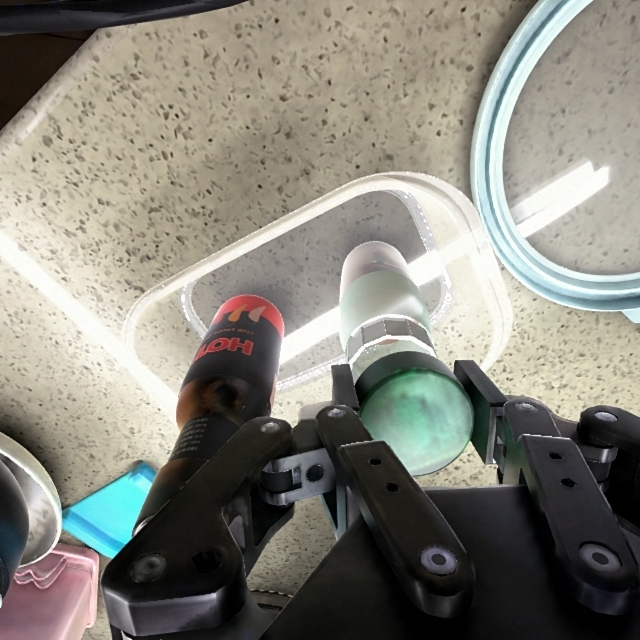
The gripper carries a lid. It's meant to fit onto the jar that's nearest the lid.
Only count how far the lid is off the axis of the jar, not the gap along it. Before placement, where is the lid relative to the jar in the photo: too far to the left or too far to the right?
It's too far to the right.
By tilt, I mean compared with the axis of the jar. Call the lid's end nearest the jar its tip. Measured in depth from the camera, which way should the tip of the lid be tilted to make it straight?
Toward the camera
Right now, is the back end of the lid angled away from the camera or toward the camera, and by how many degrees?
Toward the camera, 11 degrees
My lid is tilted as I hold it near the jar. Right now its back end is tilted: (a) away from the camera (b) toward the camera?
b
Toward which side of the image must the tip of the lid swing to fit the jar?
Right
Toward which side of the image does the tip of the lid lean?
Left
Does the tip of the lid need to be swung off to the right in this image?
Yes.
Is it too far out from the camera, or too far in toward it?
Too far out from the camera, 7.3 mm.
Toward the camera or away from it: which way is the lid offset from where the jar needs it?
Away
